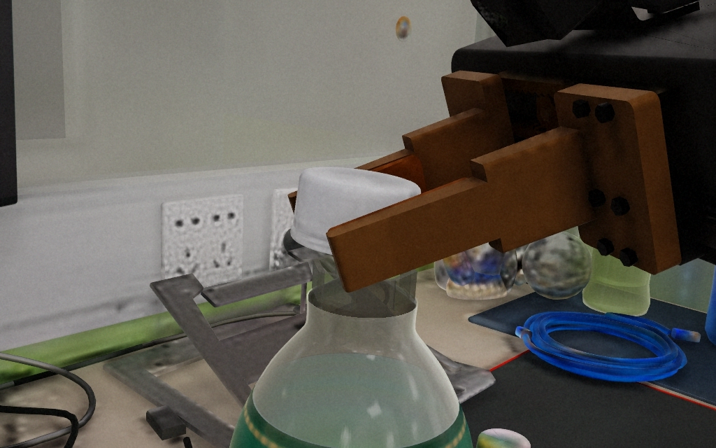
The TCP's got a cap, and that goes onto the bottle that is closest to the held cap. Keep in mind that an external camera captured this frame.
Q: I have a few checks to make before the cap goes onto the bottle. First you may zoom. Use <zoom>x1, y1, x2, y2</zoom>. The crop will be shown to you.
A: <zoom>230, 120, 420, 310</zoom>
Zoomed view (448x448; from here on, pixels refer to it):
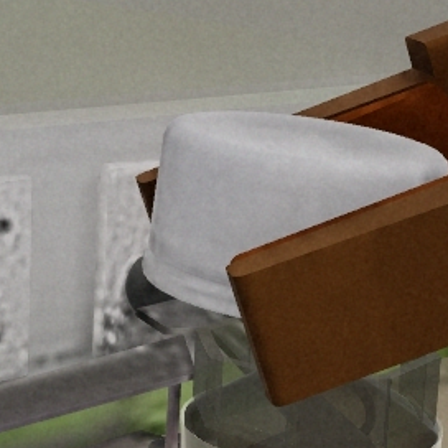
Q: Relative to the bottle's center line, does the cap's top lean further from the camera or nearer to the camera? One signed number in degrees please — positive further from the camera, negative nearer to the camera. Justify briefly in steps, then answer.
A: If it were straight, the cap would be seen about 75° from end-on
It's seen about 76° from end-on
Its top leans 76 - 75 = 1° further from the camera, so its bottom points nearer to the camera
Answer: 1
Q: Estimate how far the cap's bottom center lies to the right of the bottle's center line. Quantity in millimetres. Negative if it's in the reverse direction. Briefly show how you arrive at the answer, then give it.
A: Bottom at x=288, y=288, bottle at x=316, y=342
Gap along the axis ≈ 4.2 mm
Pushed straight on, it lands at x=285, y=327
Its miss has a component of 31.8 px to the left
Scale that way ≈ 9.75 px/mm
Offset = 31.8 / 9.75 = 3.3 mm
Answer: -3.3
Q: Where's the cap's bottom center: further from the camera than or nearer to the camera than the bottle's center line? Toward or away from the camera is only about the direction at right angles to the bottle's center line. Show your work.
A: Bottom at x=288, y=288, bottle at x=316, y=342
Gap along the axis ≈ 4.2 mm
Pushed straight on, it lands at x=285, y=327
Its miss has a component of 13.5 px further from the camera
Scale that way ≈ 2.76 px/mm
Offset = 13.5 / 2.76 = 4.9 mm
Answer: further
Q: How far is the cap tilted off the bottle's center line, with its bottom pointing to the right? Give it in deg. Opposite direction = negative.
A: -4
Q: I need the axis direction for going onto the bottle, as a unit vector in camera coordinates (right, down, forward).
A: [-0.06, 0.97, 0.23]
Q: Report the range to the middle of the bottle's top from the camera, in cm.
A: 16.9 cm
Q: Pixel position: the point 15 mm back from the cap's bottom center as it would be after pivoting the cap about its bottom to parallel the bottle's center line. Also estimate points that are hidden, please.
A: x=296, y=145
